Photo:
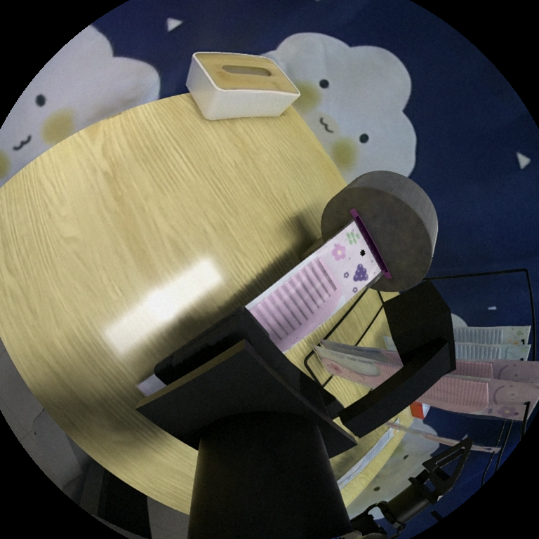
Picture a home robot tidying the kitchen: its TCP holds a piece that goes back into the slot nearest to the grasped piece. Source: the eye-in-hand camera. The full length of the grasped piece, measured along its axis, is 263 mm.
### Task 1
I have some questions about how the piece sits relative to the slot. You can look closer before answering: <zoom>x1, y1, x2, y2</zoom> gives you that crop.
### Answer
<zoom>200, 200, 400, 400</zoom>
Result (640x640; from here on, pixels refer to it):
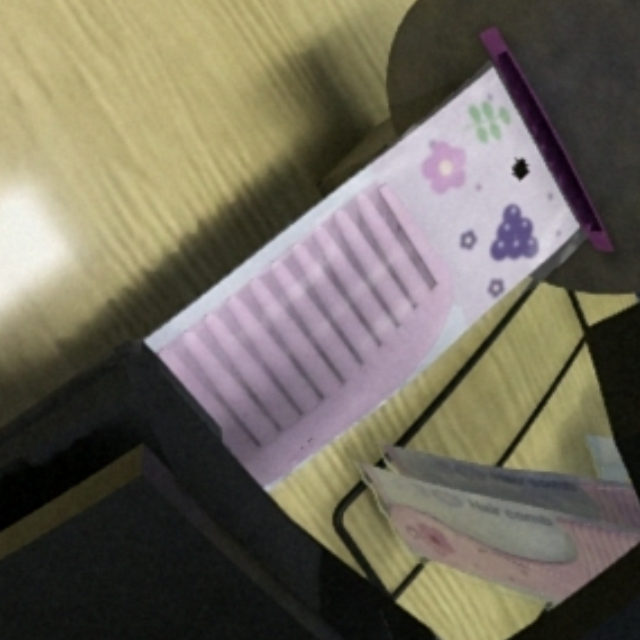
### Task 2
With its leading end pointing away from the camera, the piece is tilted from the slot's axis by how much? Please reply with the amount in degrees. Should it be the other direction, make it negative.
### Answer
-17.3
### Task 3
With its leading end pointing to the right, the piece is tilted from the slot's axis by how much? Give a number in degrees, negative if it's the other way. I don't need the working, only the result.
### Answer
11.3
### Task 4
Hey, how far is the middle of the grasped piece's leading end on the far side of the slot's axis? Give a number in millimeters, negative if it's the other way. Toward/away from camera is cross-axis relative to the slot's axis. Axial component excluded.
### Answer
-1
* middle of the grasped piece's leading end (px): (543, 149)
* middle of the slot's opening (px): (551, 147)
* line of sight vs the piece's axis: 59.0°
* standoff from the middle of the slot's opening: 3 mm
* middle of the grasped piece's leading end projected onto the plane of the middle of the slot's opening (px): (547, 143)
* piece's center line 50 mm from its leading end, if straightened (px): (470, 256)
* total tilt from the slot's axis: 20.5°
